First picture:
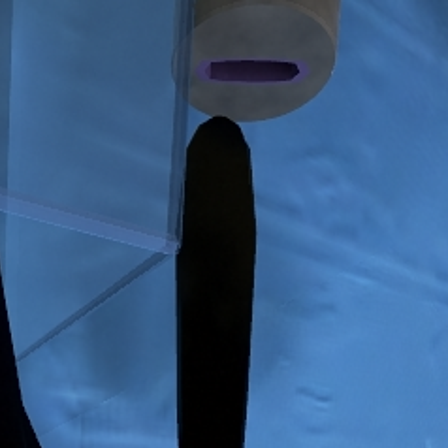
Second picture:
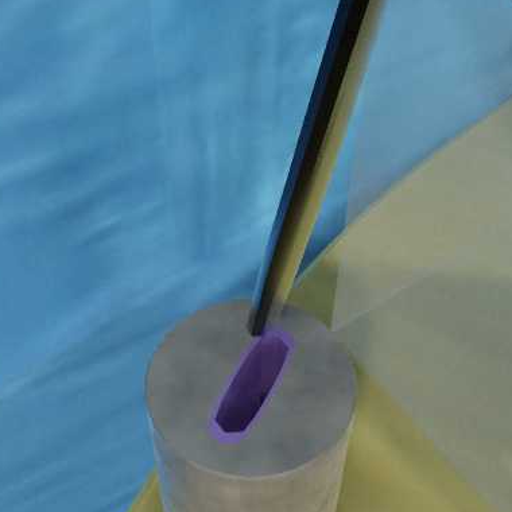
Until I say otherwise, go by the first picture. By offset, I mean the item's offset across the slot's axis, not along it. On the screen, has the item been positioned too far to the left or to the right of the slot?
It has been positioned too far to the left.

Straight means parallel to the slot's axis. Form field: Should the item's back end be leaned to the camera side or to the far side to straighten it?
The back end should be leaned 8.8° to the far side.
